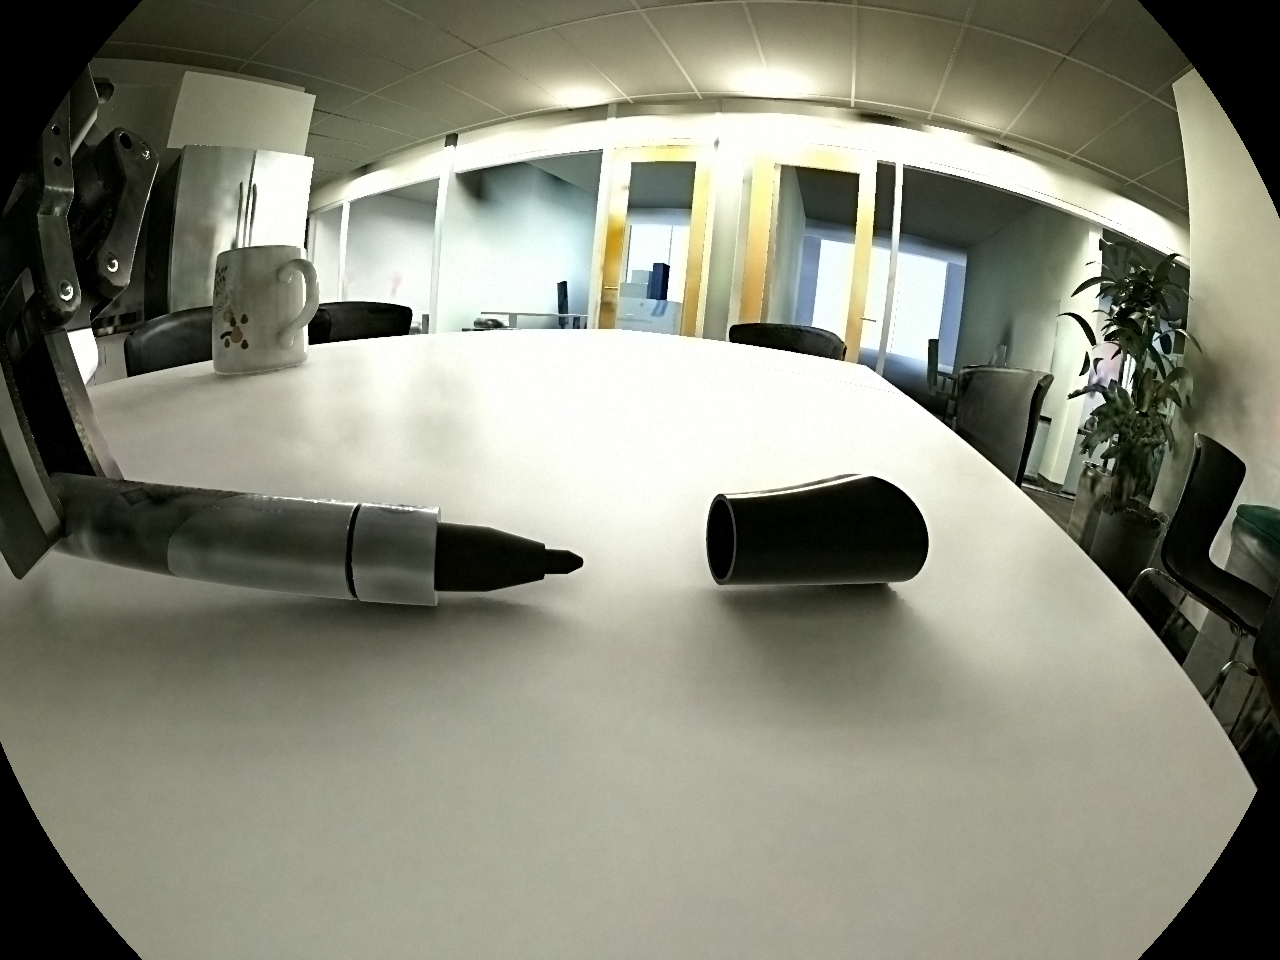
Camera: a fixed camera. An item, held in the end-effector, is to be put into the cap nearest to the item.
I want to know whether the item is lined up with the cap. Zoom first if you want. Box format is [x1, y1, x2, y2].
[430, 380, 800, 750]
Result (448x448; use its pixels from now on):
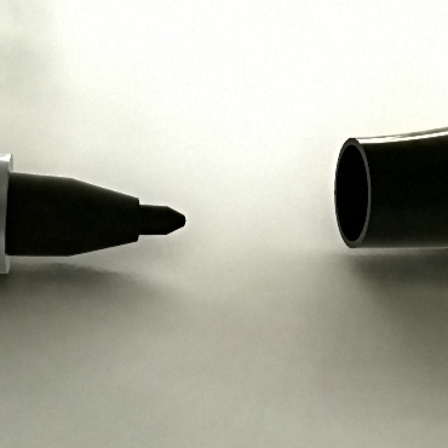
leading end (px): (186, 220)
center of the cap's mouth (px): (351, 193)
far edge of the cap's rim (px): (336, 194)
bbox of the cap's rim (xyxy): [336, 144, 368, 241]
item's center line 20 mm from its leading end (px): (37, 215)
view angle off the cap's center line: 71°
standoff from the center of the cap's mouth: 22.9 mm
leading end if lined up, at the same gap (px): (186, 193)
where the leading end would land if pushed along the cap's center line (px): (347, 218)
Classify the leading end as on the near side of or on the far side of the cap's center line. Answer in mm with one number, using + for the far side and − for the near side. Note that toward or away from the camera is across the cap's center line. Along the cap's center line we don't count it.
1.9
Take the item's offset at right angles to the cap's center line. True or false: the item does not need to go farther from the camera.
True
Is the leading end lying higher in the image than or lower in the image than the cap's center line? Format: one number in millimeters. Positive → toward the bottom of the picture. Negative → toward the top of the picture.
3.6
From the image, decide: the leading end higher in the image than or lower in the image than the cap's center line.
lower
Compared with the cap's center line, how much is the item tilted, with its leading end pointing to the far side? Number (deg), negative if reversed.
11
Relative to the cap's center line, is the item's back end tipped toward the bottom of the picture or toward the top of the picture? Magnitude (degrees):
up, 1°
